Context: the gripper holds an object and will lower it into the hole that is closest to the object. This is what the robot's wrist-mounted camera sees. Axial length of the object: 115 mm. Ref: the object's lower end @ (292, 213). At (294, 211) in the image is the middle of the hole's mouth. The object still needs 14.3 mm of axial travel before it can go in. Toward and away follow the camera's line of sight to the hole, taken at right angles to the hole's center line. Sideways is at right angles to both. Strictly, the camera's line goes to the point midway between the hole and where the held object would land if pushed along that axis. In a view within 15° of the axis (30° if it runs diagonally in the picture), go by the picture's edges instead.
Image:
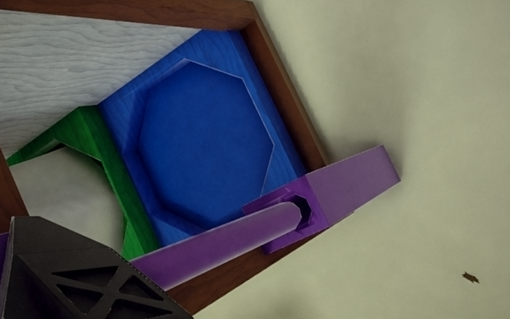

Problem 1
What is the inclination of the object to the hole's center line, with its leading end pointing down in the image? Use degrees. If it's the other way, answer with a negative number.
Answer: 2

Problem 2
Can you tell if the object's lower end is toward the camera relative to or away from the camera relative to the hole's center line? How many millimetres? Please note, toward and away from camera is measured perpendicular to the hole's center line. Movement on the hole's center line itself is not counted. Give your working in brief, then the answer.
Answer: Leading end at (292, 213), hole at (294, 211)
Gap along the axis ≈ 14.3 mm
Pushed straight in, it lands at (309, 204)
Its miss has a component of 16.3 px toward the camera
Scale that way ≈ 2.49 px/mm
Offset = 16.3 / 2.49 = 6.5 mm
So: Toward, 6.5 mm

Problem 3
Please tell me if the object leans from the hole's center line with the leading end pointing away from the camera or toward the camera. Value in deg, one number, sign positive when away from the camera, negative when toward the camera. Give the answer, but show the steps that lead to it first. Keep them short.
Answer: If it were straight, the object would be seen about 29° from end-on
It's seen about 31° from end-on
Its back end leans 31 - 29 = 2° away from the camera, so its leading end points toward the camera
So: -2

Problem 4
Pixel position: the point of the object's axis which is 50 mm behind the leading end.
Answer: (199, 253)

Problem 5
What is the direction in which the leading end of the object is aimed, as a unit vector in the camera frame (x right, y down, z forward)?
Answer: [0.50, -0.11, 0.86]

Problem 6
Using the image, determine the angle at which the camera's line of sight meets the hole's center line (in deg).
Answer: 29°

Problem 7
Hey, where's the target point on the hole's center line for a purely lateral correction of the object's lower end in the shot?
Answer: (276, 220)

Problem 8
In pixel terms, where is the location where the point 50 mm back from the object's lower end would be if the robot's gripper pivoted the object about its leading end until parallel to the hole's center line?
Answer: (207, 257)
